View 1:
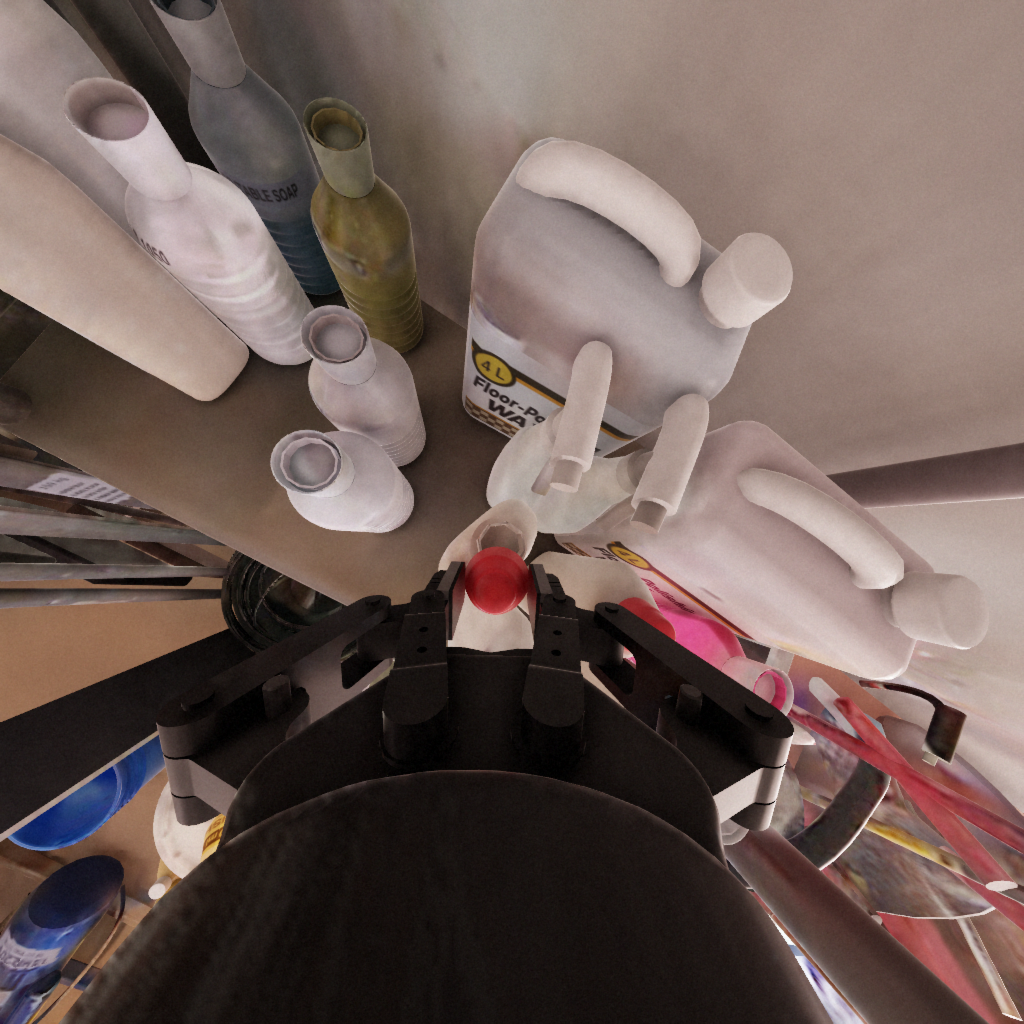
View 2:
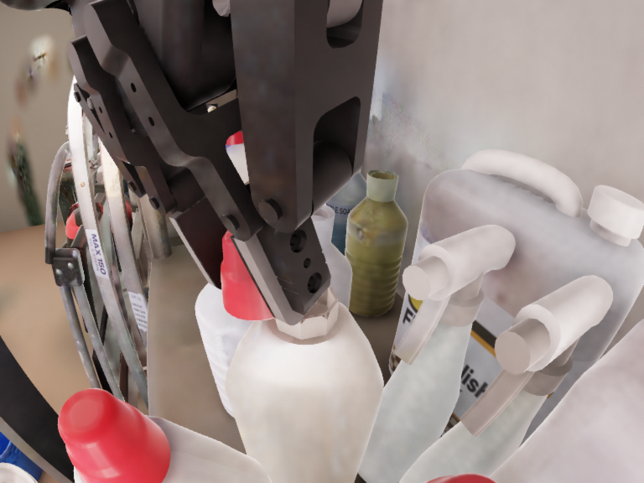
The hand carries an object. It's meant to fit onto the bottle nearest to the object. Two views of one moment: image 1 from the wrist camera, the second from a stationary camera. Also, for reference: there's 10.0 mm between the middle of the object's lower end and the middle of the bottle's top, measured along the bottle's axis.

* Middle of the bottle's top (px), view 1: x=502, y=545
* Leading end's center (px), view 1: x=496, y=579
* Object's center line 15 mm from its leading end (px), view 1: x=496, y=585
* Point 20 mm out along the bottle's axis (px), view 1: x=508, y=546
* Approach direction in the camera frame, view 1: [-0.20, 0.08, 0.98]
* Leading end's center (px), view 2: x=267, y=293
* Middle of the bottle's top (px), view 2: x=305, y=296
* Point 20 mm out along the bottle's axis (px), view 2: x=305, y=257
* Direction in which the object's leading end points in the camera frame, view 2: [0.14, 0.89, 0.43]
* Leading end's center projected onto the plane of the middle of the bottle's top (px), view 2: x=268, y=312
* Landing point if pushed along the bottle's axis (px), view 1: x=494, y=576
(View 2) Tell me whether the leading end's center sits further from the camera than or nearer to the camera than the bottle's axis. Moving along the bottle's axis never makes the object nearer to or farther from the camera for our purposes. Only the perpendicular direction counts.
Nearer
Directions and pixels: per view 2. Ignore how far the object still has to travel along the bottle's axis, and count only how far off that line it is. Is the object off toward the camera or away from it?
toward
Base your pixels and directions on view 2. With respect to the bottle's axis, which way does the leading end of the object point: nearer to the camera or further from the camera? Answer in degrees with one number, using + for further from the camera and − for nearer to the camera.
-5
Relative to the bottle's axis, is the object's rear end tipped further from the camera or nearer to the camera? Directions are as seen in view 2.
Further
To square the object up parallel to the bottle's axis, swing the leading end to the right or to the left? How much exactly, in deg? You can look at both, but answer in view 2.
10° left
